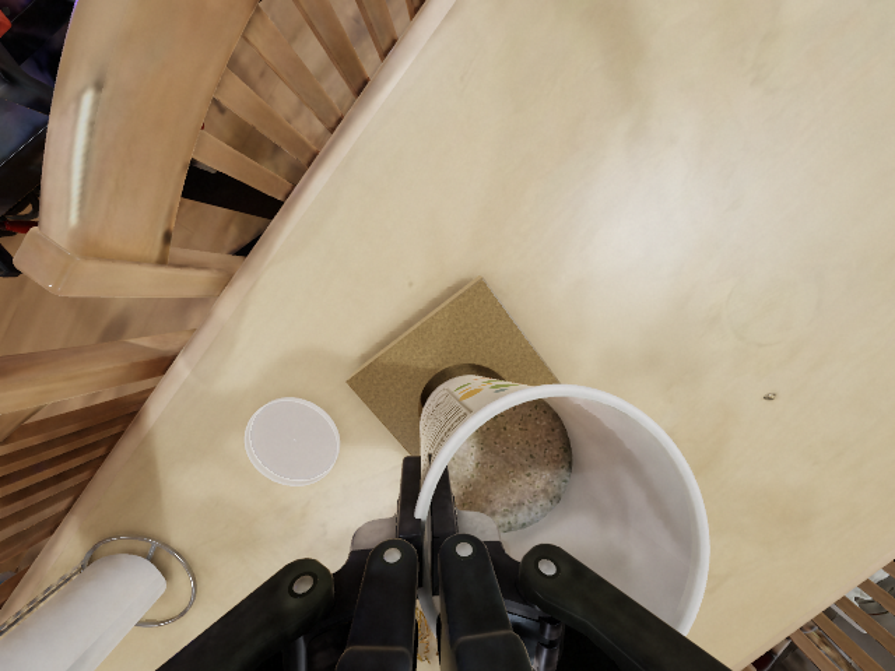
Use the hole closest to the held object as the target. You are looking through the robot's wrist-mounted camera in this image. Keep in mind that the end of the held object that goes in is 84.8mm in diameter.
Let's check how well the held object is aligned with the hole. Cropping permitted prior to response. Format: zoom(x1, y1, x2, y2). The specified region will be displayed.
zoom(330, 201, 800, 671)
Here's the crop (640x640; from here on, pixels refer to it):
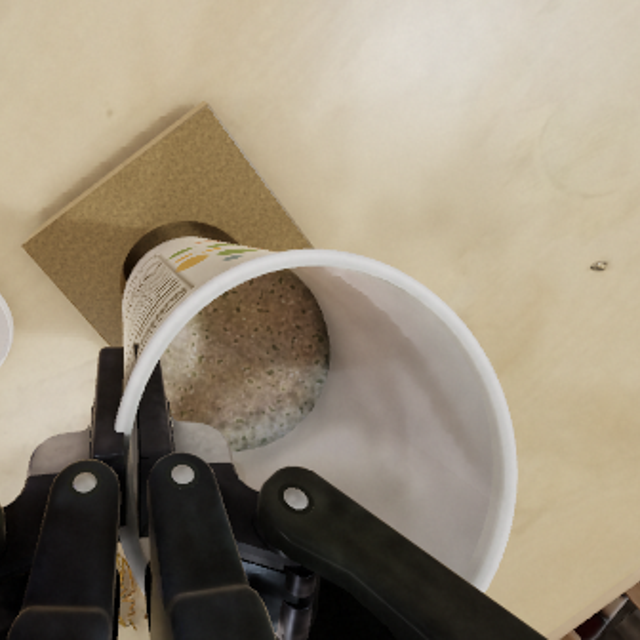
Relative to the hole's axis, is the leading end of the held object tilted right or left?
left
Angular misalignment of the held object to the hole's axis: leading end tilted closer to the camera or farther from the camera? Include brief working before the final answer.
Leading end at (192, 307)
50 mm back along its center line: (208, 327)
If it were straight, that would be at (199, 357)
The difference has a component of 26.1 px closer to the camera
At about 1.84 px/mm, that's 26.1 / 1.84 = 14.2 mm
Its rear end leans asin(14.2 / 50) = 16° that way, so its leading end points farther from the camera
Answer: farther
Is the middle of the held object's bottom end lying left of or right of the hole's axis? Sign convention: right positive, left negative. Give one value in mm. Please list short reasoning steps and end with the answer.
Leading end at (192, 307), hole at (187, 285)
Gap along the axis ≈ 27.0 mm
Pushed straight in, it lands at (189, 287)
Its miss has a component of 1.7 px right
Scale that way ≈ 1.51 px/mm
Offset = 1.7 / 1.51 = 1.1 mm
Answer: 1.1
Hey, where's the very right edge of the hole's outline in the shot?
(254, 276)
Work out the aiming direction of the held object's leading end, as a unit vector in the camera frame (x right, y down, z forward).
[-0.08, 0.09, 0.99]
